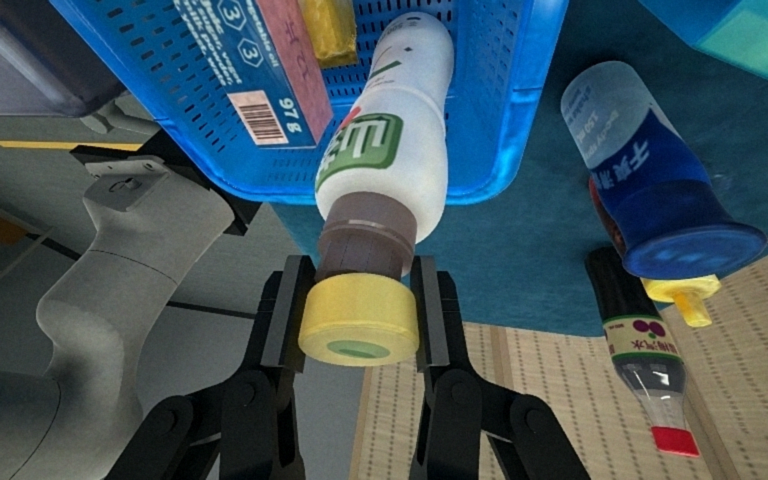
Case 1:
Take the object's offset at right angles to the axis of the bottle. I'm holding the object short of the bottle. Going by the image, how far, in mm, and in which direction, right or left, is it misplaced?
3.2 mm, right

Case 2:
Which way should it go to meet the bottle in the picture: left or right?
Left

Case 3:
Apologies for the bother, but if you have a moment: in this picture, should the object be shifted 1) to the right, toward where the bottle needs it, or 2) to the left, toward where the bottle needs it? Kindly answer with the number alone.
2

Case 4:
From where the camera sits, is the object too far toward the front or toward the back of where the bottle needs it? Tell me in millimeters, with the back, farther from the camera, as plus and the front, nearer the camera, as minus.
-3.6 mm

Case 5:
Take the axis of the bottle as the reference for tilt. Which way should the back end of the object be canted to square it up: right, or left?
It should be canted left.

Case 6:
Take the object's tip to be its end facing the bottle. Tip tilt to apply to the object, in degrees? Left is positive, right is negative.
-9°

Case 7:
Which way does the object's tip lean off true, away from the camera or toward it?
Away

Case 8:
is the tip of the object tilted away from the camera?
yes
